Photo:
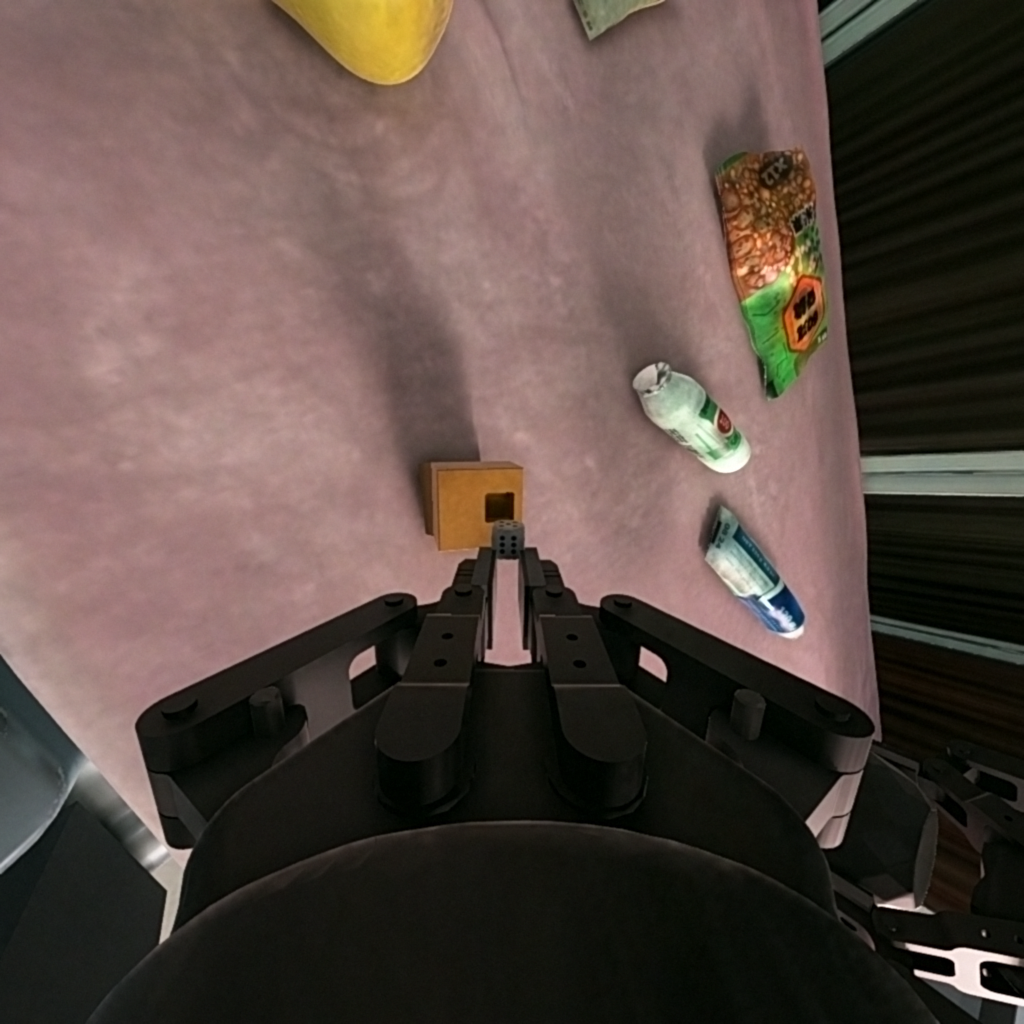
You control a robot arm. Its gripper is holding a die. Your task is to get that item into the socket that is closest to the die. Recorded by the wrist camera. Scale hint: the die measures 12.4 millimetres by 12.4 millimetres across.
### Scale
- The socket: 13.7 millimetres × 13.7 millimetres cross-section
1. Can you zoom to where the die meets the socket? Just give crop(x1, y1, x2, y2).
crop(440, 480, 540, 580)
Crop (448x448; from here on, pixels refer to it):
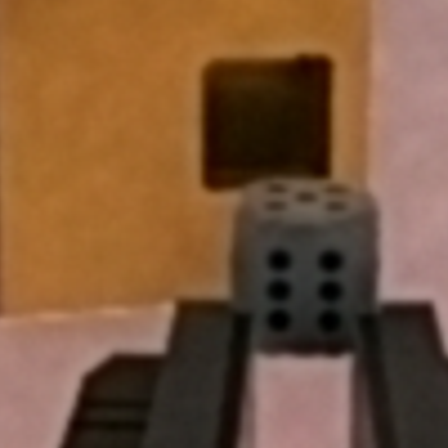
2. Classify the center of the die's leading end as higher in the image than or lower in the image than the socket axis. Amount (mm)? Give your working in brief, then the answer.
Leading end at (305, 244), socket at (267, 123)
Gap along the axis ≈ 24.9 mm
Pushed straight in, it lands at (239, 172)
Its miss has a component of 46.9 px toward the bottom of the picture
Scale that way ≈ 9.55 px/mm
Offset = 46.9 / 9.55 = 4.9 mm
Answer: 4.9 mm lower
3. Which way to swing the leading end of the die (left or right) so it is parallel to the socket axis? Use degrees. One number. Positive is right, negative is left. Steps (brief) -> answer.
Leading end at (305, 244)
10 mm back along its center line: (305, 281)
If it were straight, that would be at (337, 280)
The difference has a component of 31.4 px left
At about 11.54 px/mm, that's 31.4 / 11.54 = 2.7 mm
Its tail end leans asin(2.7 / 10) = 16° that way, so its leading end points right
Answer: -16
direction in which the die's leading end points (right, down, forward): [-0.01, -0.25, 0.97]
